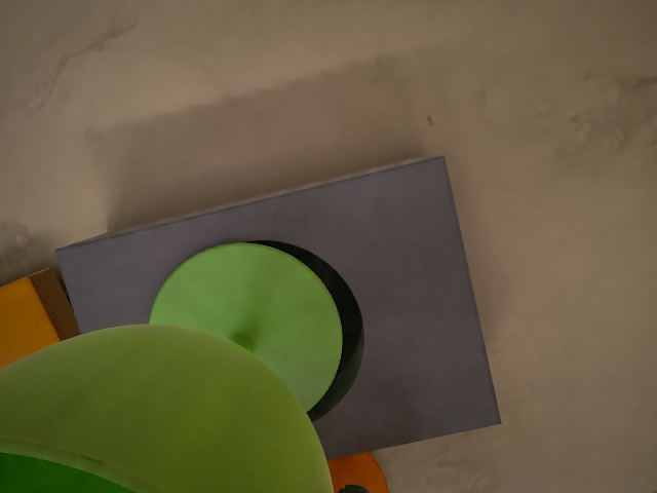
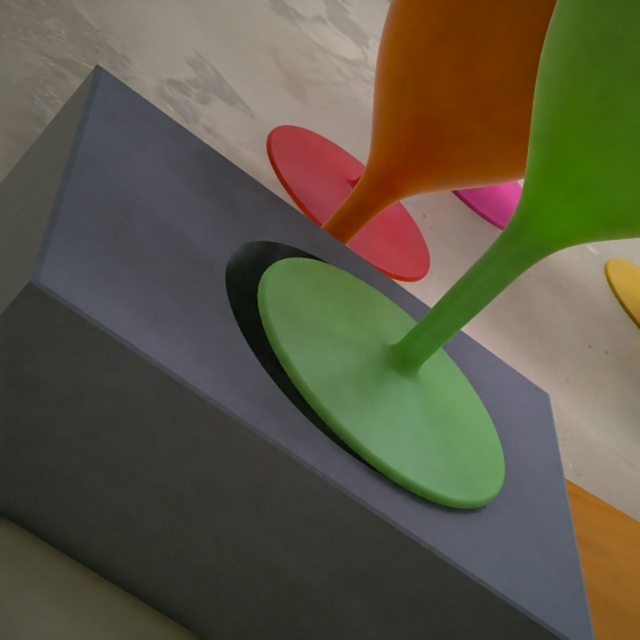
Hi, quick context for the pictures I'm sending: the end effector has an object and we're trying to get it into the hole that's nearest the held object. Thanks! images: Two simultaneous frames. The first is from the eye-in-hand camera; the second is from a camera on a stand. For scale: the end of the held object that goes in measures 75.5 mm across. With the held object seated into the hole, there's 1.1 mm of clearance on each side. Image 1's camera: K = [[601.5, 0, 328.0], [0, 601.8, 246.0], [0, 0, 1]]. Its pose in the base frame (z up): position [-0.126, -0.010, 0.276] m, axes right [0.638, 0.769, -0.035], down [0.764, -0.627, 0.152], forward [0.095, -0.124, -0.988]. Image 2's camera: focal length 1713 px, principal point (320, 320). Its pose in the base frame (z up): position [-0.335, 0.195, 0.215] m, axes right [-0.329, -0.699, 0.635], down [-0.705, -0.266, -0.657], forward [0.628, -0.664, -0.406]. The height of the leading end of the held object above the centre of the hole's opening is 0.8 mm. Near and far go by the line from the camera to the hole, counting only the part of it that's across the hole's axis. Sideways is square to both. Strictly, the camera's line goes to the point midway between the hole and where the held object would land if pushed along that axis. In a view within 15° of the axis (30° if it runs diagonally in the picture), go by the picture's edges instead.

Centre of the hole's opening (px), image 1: (264, 338)
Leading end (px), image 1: (245, 338)
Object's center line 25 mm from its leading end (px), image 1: (232, 360)
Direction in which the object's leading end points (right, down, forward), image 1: [0.04, -0.15, 0.99]
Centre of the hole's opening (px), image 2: (355, 362)
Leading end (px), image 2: (381, 381)
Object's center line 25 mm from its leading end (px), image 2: (452, 312)
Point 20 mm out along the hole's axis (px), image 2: (411, 306)
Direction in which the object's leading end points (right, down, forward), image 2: [-0.64, 0.65, 0.41]
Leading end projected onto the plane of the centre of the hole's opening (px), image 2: (379, 383)
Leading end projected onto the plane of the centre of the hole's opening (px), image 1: (245, 337)
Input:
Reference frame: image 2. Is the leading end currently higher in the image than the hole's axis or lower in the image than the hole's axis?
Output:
Lower
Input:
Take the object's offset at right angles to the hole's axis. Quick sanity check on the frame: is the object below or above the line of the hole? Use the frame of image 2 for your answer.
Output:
Below
